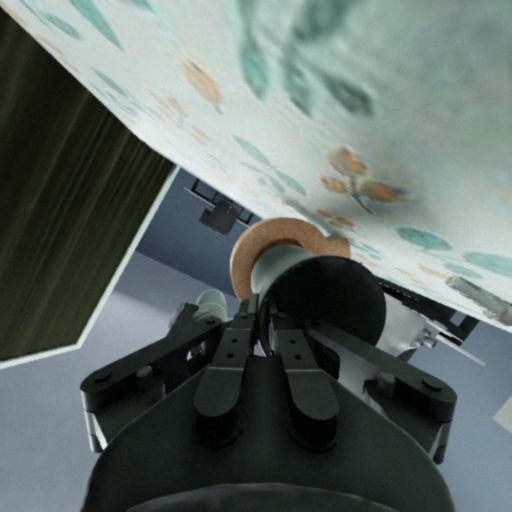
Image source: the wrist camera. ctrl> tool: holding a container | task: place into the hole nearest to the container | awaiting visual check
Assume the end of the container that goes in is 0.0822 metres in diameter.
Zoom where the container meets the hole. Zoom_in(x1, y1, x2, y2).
zoom_in(210, 210, 370, 370)
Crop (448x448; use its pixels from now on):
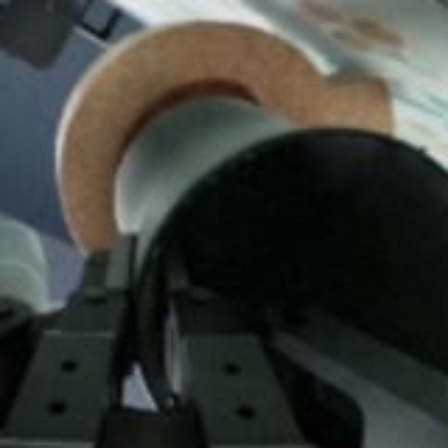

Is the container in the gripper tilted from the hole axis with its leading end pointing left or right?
Right

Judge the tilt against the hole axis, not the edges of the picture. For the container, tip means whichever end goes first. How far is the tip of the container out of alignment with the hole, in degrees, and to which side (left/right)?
3.2 degrees, right

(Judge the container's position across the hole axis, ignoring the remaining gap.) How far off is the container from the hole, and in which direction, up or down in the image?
3.9 mm down

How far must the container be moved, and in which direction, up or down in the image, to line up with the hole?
3.9 mm up

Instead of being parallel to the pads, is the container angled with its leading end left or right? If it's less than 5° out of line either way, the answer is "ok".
Left

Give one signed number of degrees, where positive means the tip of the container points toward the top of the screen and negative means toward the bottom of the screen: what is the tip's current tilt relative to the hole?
-2.5
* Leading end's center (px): [211, 193]
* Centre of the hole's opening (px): [209, 173]
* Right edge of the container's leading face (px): [304, 189]
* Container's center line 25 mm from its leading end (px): [229, 213]
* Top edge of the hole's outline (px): [212, 79]
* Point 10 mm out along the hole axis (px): [216, 180]
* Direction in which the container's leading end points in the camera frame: [-0.11, -0.18, 0.98]

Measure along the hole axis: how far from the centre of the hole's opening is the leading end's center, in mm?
Hard to tell from this far: probably 10 to 34 mm. A closer look would settle it.
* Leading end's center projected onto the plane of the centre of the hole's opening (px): [200, 182]
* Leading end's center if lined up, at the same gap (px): [220, 184]
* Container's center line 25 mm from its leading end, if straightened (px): [232, 215]
